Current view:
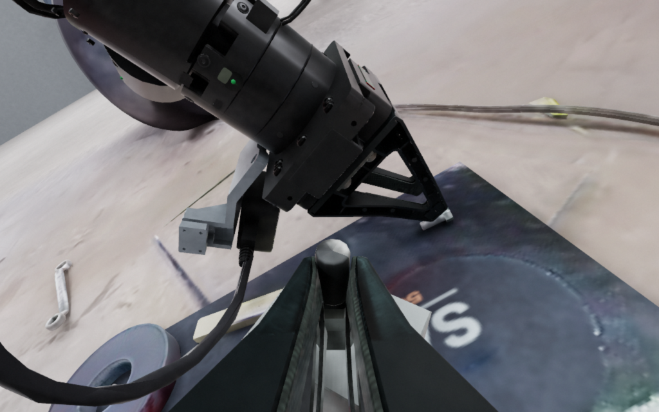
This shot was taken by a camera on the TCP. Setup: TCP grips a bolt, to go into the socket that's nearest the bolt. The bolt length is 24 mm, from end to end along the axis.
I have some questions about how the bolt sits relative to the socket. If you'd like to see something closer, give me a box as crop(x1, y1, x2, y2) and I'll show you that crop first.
crop(250, 200, 430, 380)
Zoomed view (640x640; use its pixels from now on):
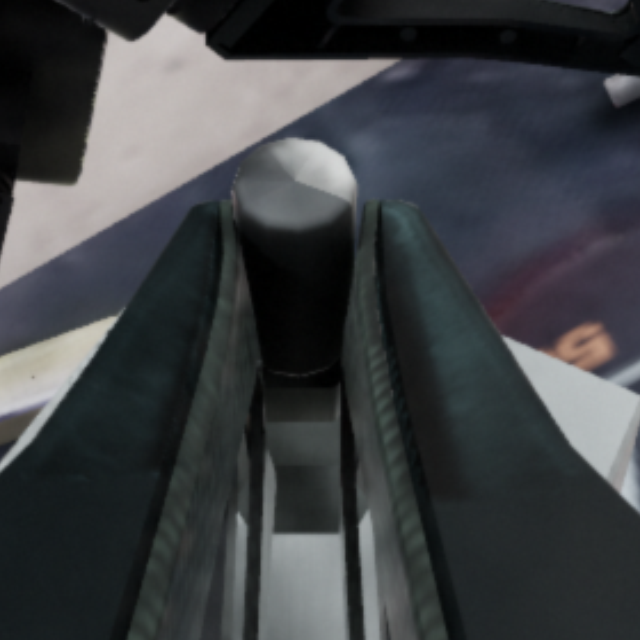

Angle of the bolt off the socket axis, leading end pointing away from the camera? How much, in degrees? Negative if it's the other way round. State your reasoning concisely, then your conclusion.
If it were straight, the bolt would be seen about 34° from end-on
It's seen about 34° from end-on
Its tail end leans 34 - 34 = 0°
Answer: 0

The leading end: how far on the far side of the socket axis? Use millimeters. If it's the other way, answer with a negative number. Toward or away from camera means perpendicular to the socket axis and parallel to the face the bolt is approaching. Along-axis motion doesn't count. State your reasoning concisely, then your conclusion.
Leading end at (296, 374), socket at (300, 455)
Gap along the axis ≈ 14.9 mm
Pushed straight in, it lands at (299, 470)
Its miss has a component of 15.2 px nearer to the camera
Scale that way ≈ 9.99 px/mm
Offset = 15.2 / 9.99 = 1.5 mm
Answer: -1.5

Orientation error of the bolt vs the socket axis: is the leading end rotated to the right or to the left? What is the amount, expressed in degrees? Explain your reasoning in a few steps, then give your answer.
Leading end at (296, 374)
20 mm back along its center line: (297, 216)
If it were straight, that would be at (292, 214)
The difference has a component of 5.4 px to the right
At about 13.66 px/mm, that's 5.4 / 13.66 = 0.4 mm
Its tail end leans asin(0.4 / 20) = 1° that way, so its leading end points to the left
Answer: left, 1°
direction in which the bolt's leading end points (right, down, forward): [0.00, 0.75, 0.66]
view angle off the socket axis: 31°
